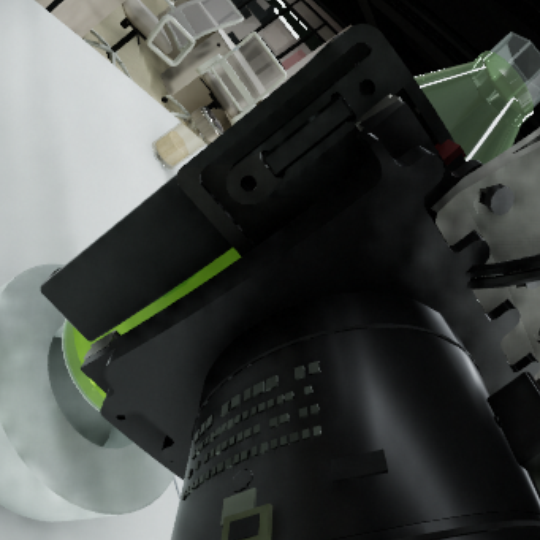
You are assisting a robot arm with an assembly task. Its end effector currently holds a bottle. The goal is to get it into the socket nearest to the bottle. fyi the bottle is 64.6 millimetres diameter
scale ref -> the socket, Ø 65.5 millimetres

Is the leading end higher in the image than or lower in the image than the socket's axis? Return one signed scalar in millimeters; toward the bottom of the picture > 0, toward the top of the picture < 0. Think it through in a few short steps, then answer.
Leading end at [112, 362], socket at [102, 382]
Gap along the axis ≈ 11.4 mm
Pushed straight in, it lands at [95, 369]
Its miss has a component of 14.1 px toward the top of the picture
Scale that way ≈ 2.1 px/mm
Offset = 14.1 / 2.1 = 6.7 mm
Final answer: -6.7

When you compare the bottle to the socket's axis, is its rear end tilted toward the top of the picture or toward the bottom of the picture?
up

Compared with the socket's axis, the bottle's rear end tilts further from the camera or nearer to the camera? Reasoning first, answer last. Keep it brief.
Leading end at [112, 362]
50 mm back along its center line: [198, 314]
If it were straight, that would be at [203, 319]
The difference has a component of 2.2 px nearer to the camera
At about 1.04 px/mm, that's 2.2 / 1.04 = 2.1 mm
Its rear end leans asin(2.1 / 50) = 2° that way, so its leading end points further from the camera
Final answer: nearer
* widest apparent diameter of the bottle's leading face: 129 px
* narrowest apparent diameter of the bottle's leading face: 83 px
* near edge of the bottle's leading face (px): [69, 379]
